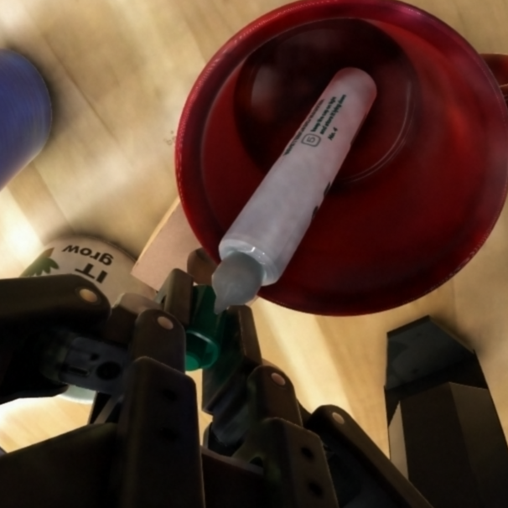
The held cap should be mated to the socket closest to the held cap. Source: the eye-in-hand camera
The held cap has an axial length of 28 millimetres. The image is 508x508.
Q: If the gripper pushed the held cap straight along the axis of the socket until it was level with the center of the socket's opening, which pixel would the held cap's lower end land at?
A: (218, 254)

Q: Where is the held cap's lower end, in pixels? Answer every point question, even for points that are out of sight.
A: (204, 301)

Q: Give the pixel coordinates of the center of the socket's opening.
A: (213, 269)

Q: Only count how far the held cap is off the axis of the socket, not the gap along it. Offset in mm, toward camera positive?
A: 7.7 mm

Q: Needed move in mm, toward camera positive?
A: -7.7 mm

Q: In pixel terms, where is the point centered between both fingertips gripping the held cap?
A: (197, 310)

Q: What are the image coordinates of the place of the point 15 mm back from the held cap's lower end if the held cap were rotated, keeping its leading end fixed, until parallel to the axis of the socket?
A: (195, 332)

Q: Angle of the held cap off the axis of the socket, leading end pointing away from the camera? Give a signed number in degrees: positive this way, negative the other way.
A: -1

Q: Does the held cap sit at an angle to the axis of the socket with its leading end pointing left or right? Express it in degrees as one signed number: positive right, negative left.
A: +1

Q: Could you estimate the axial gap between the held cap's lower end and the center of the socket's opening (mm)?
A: 29.0
